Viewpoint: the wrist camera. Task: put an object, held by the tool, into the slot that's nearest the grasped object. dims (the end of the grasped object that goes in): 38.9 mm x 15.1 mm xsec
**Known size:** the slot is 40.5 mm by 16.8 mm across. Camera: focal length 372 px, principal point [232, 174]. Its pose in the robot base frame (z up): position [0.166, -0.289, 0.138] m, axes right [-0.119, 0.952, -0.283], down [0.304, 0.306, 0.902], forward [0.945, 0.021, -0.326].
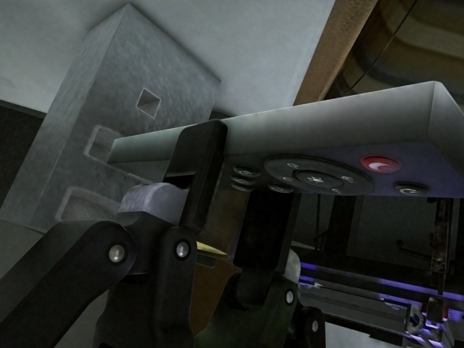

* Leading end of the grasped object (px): [143, 163]
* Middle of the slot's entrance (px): [127, 156]
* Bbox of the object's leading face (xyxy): [105, 136, 176, 188]
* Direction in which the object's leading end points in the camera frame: [-0.67, 0.01, 0.74]
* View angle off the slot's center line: 29 degrees
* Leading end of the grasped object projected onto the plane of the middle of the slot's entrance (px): [134, 164]
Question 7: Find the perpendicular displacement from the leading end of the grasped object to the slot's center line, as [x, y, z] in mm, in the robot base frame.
[-3.3, -3.9, -2.1]
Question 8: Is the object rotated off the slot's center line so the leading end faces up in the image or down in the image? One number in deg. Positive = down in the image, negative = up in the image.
-1
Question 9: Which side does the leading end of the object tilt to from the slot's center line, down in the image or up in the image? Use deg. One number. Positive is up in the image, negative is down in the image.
1
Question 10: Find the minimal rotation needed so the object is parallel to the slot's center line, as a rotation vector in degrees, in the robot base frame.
[-2, -2, -2]
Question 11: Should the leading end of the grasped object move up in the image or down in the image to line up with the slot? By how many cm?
Up, 0.46 cm
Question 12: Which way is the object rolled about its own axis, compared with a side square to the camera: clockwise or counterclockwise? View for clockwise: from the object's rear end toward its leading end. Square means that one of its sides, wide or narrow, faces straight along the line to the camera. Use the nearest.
Clockwise
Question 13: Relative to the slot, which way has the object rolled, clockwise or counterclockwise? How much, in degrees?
Counterclockwise, 4 degrees
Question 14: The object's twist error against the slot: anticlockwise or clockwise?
The twist error is anticlockwise.
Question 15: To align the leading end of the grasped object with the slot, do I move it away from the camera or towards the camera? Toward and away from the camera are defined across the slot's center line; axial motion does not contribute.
Towards
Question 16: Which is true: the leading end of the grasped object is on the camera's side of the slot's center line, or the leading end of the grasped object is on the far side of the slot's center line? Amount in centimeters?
Far side, 0.32 cm
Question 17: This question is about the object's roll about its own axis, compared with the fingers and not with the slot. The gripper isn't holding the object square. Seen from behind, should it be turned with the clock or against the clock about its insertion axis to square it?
It should be turned with the clock.
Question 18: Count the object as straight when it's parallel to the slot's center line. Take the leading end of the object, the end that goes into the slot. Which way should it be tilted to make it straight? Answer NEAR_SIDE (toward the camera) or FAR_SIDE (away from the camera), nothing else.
NEAR_SIDE
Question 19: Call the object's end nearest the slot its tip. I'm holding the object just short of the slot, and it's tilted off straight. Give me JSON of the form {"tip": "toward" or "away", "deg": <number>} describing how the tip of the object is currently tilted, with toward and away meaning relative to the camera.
{"tip": "away", "deg": 3}
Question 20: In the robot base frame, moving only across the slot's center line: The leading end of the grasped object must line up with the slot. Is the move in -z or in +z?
-z
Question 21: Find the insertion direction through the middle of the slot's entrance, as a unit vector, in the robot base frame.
[0.77, -0.64, 0.00]
